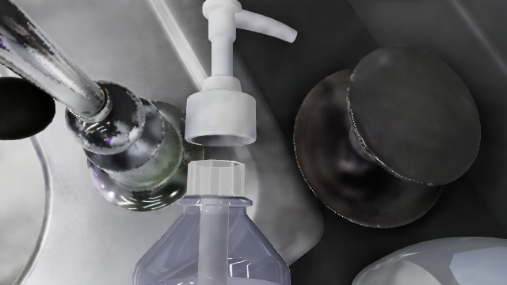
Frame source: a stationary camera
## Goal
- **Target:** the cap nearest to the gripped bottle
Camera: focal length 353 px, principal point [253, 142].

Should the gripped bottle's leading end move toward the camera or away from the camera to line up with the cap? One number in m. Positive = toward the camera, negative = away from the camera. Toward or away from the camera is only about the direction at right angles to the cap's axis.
-0.0030
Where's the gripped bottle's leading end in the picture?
[216, 164]
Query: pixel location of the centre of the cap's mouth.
[220, 140]
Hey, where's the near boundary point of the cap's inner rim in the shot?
[221, 134]
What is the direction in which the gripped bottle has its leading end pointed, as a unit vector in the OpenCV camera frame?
[0.01, -0.98, 0.21]
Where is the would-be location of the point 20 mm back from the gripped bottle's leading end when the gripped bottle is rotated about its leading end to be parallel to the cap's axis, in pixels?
[214, 226]
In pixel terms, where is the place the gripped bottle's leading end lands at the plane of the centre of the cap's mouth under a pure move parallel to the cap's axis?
[216, 139]
